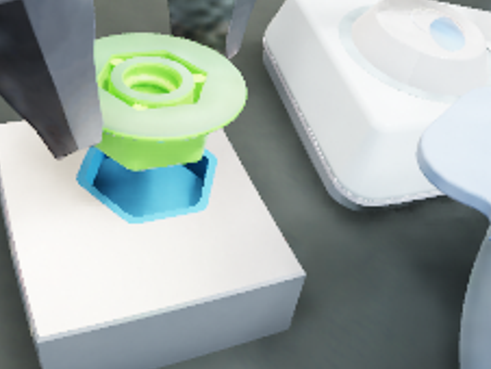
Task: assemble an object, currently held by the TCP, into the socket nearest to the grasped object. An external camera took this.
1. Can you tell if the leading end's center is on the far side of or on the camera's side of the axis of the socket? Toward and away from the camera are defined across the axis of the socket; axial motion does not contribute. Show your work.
Leading end at [148, 130], socket at [148, 168]
Gap along the axis ≈ 12.8 mm
Pushed straight in, it lands at [144, 176]
Its miss has a component of 8.3 px towards the camera
Scale that way ≈ 3.35 px/mm
Offset = 8.3 / 3.35 = 2.5 mm
Answer: Camera's side
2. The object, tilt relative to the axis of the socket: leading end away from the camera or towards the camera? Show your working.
Leading end at [148, 130]
10 mm back along its center line: [151, 86]
If it were straight, that would be at [152, 89]
The difference has a component of 3.2 px away from the camera
At about 3.25 px/mm, that's 3.2 / 3.25 = 1.0 mm
Its back end leans asin(1.0 / 10) = 6° that way, so its leading end points towards the camera
Answer: Towards
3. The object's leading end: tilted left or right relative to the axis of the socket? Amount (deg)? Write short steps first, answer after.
Leading end at [148, 130]
10 mm back along its center line: [151, 86]
If it were straight, that would be at [152, 89]
The difference has a component of 1.2 px left
At about 5.17 px/mm, that's 1.2 / 5.17 = 0.2 mm
Its back end leans asin(0.2 / 10) = 1° that way, so its leading end points right
Answer: 1 deg right
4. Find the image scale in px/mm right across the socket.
4.6
